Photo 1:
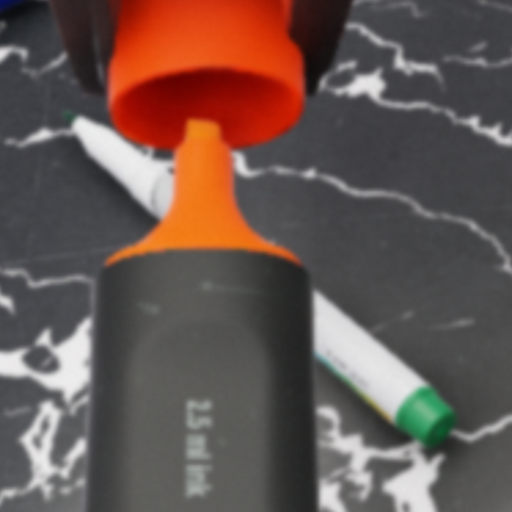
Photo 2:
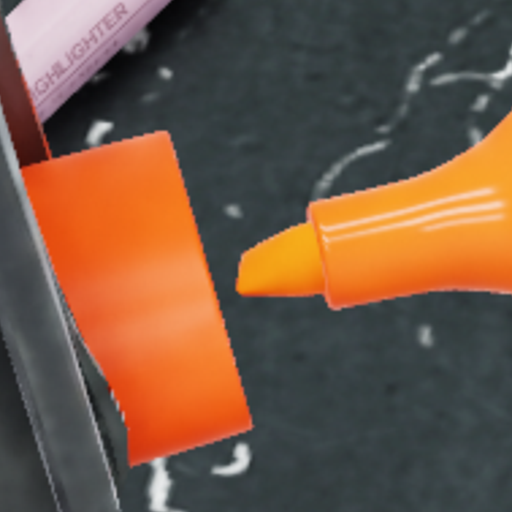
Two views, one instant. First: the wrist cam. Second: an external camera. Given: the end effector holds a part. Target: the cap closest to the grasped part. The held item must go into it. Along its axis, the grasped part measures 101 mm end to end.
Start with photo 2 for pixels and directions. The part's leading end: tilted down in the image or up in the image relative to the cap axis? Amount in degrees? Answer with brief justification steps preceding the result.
Leading end at (232, 276)
10 mm back along its center line: (368, 246)
If it were straight, that would be at (367, 238)
The difference has a component of 8.4 px down in the image
At about 14.0 px/mm, that's 8.4 / 14.0 = 0.6 mm
Its back end leans asin(0.6 / 10) = 3° that way, so its leading end points up in the image
Answer: Up, 3 degrees

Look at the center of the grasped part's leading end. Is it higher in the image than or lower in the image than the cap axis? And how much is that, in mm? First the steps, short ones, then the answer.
Leading end at (232, 276), cap at (209, 277)
Gap along the axis ≈ 1.6 mm
Pushed straight in, it lands at (210, 282)
Its miss has a component of 5.2 px down in the image
Scale that way ≈ 14.05 px/mm
Offset = 5.2 / 14.05 = 0.4 mm
Answer: Lower, 0.4 mm

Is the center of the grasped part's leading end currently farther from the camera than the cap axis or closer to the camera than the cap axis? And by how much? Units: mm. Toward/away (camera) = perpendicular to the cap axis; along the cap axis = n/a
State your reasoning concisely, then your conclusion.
Photo 2: leading end at (232, 276), cap at (209, 277)
Photo 1: leading end at (203, 119), cap at (206, 110)
Let g be the gap along the axis, d the offset away from photo 2's camera, and s the offset downward in photo 2
s ≈ 0.4 mm
In photo 2 it looks 1.6 mm out along the axis: 1.0 g - 0.01 d = 1.6
In photo 1 it looks -0.5 mm across the axis (right is positive): 0.79 d - 0.62 s = -0.5
Solving: g = 1.6 mm, d = -0.3 mm
Answer: Closer, 0.3 mm
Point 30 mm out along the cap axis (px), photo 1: (207, 283)
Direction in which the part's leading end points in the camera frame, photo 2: [-0.97, 0.21, -0.12]
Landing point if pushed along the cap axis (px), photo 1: (203, 110)

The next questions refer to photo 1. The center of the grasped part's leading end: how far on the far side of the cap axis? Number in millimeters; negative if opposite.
0.1
